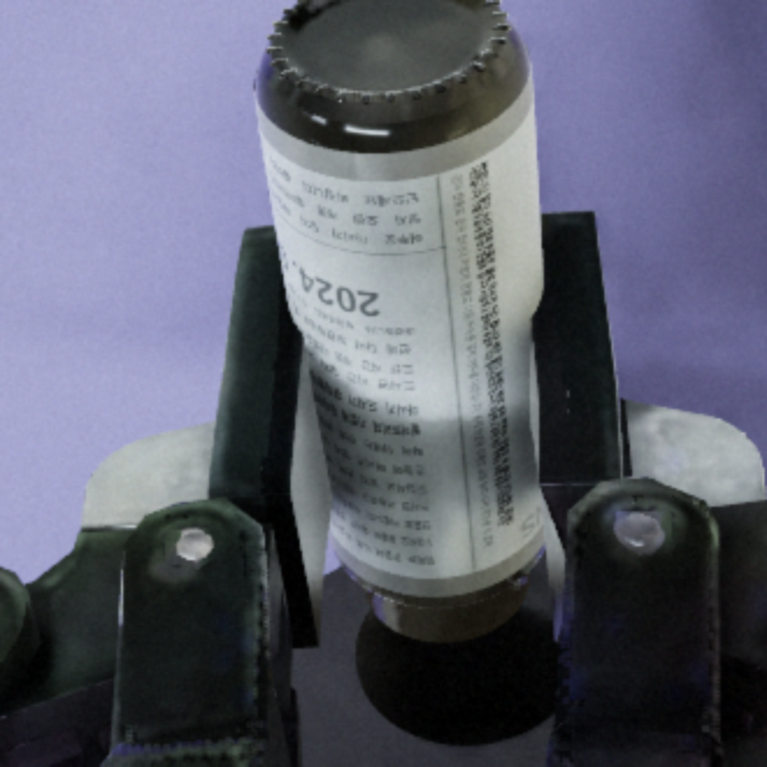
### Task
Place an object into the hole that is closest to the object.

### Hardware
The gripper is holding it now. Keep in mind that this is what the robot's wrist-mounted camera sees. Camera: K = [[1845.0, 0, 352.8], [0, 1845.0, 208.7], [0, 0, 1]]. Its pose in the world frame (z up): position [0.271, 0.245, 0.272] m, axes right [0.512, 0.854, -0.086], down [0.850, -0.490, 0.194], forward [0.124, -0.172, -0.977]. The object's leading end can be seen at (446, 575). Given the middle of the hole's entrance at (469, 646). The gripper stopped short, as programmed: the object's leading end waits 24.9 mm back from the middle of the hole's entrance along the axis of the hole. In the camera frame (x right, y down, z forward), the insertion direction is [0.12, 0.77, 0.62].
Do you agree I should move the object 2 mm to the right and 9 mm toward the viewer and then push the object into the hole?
No. That move goes the wrong way. Move the object 2 mm to the right and 9 mm away from the viewer. Then guide it straight in.

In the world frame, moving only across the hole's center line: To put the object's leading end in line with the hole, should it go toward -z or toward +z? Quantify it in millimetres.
8 mm -z

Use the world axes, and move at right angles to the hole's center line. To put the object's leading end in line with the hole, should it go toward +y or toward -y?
+y

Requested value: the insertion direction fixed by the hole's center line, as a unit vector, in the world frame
[0.80, -0.38, -0.47]

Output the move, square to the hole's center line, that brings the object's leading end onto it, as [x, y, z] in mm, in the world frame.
[-3.8, 2.5, -8.4]

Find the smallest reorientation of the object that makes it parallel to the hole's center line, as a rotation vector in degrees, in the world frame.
[1, 1, 1]
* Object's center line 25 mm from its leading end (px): (428, 410)
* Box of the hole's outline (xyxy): [355, 556, 586, 745]
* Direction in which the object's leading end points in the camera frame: [0.10, 0.78, 0.61]
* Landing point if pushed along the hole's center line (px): (466, 713)
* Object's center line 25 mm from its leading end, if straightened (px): (423, 412)
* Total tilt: 1°
